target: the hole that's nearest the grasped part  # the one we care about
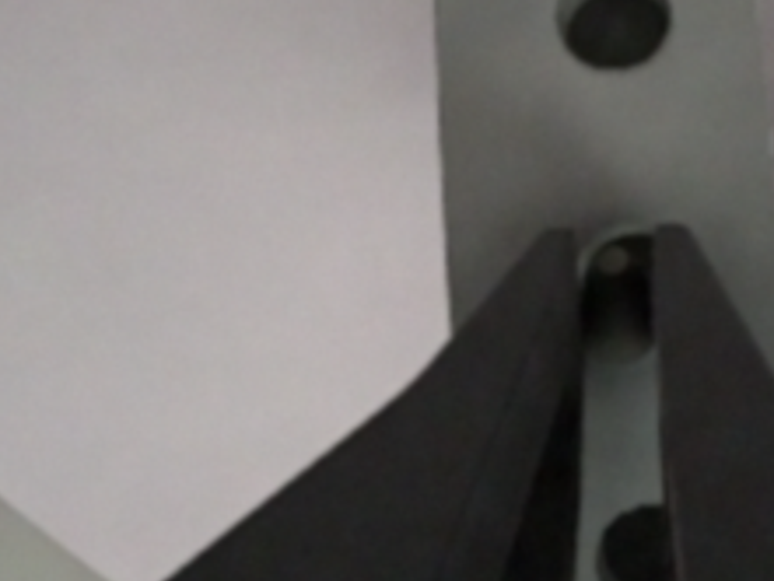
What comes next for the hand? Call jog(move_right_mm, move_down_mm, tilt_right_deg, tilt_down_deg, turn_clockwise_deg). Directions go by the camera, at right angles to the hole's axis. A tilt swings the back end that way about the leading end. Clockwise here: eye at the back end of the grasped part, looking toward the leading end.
jog(1.3, -4.8, -1, 23, 0)

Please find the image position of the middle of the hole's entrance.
(633, 285)

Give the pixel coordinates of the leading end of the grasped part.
(619, 330)

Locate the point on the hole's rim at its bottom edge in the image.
(633, 347)

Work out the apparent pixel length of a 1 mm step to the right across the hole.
9.5

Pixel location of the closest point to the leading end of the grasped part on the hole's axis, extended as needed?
(632, 284)

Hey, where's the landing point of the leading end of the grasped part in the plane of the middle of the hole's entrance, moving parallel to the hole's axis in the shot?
(620, 330)

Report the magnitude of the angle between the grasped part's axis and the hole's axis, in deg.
23
